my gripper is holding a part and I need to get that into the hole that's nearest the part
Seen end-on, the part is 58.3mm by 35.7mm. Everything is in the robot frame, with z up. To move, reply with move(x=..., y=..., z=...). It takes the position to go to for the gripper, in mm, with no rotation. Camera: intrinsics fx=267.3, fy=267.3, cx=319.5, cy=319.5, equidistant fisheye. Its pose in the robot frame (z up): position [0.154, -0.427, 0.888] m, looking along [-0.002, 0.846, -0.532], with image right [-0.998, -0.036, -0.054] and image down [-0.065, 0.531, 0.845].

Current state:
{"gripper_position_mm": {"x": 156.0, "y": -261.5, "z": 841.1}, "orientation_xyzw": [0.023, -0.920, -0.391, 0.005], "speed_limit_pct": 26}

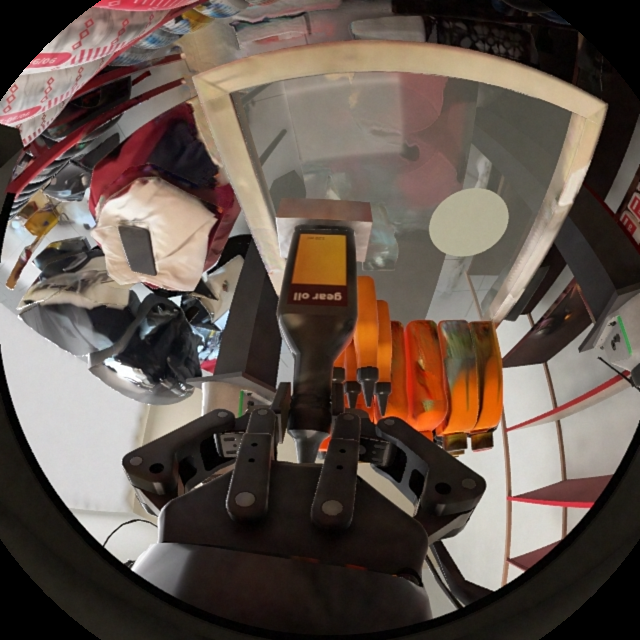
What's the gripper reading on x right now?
156.0 mm
